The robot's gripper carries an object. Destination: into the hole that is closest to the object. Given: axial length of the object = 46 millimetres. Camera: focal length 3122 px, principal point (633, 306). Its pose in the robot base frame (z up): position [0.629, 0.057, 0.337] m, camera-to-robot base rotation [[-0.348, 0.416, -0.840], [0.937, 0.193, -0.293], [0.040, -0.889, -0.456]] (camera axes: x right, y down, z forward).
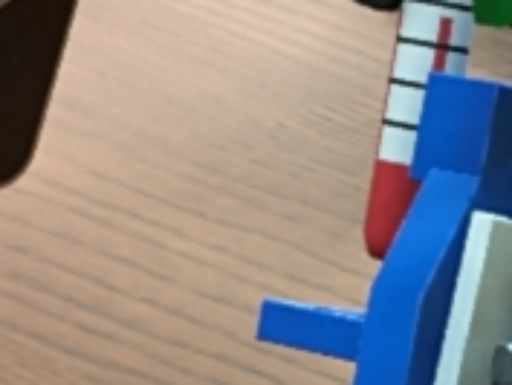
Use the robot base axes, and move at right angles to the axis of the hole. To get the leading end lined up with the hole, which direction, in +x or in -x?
+x

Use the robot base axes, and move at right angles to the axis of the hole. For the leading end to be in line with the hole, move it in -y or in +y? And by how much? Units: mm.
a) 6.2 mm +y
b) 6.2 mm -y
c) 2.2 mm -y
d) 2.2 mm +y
c

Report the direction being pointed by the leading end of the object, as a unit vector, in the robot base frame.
[0.41, 0.00, -0.91]

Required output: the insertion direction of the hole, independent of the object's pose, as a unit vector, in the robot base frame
[0.46, 0.00, -0.89]

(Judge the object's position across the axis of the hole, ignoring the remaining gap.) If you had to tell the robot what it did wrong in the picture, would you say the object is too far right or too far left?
I'd say it's too far right.

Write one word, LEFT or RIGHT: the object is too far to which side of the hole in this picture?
RIGHT

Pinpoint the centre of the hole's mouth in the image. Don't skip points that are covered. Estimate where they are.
(351, 315)

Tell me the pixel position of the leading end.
(394, 261)

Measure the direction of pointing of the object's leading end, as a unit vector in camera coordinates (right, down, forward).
[-0.18, 0.98, 0.07]

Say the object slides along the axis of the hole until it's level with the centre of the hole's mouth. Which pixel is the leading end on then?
(383, 320)

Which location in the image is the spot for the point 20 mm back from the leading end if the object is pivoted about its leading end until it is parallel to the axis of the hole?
(427, 98)

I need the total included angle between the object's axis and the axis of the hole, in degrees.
3
